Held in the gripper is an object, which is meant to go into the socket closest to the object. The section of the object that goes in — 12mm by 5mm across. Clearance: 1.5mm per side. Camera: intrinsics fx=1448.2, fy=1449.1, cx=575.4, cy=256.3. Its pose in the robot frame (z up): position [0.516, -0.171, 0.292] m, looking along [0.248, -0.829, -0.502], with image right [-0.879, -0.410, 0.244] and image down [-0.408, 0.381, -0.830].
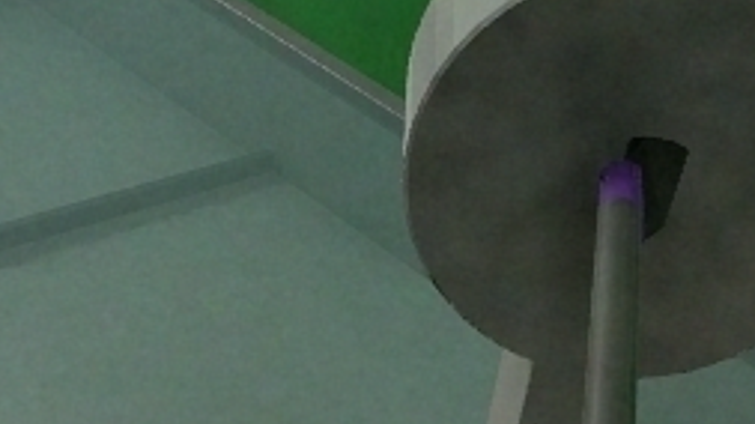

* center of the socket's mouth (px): [645, 188]
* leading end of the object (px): [623, 198]
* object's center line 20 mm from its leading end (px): [620, 282]
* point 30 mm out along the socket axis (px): [677, 321]
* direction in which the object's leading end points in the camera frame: [0.05, -0.52, 0.85]
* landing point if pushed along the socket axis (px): [622, 190]
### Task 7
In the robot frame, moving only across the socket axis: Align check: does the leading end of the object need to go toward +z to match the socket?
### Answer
yes
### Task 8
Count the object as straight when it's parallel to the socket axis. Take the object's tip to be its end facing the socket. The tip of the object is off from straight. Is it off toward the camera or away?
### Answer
away
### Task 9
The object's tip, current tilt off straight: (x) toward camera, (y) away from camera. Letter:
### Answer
y
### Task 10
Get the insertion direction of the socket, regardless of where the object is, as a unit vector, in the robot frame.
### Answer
[0.50, -0.87, 0.00]
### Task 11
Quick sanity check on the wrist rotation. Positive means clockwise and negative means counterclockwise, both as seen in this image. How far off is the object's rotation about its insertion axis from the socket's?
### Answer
-20°
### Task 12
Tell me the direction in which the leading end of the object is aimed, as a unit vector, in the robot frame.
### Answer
[0.38, -0.93, 0.01]
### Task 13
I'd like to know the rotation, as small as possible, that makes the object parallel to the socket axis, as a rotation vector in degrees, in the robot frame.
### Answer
[1, 0, 7]
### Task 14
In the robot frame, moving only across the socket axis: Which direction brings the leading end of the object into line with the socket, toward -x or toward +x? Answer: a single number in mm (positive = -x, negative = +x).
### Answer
3
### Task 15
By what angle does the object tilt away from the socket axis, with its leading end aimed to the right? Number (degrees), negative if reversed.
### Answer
7
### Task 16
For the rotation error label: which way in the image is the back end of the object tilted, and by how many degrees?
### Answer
Left, 7°
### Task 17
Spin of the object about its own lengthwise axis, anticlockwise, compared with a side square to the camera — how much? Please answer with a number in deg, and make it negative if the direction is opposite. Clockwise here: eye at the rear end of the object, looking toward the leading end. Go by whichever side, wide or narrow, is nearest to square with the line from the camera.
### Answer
7
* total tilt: 7°
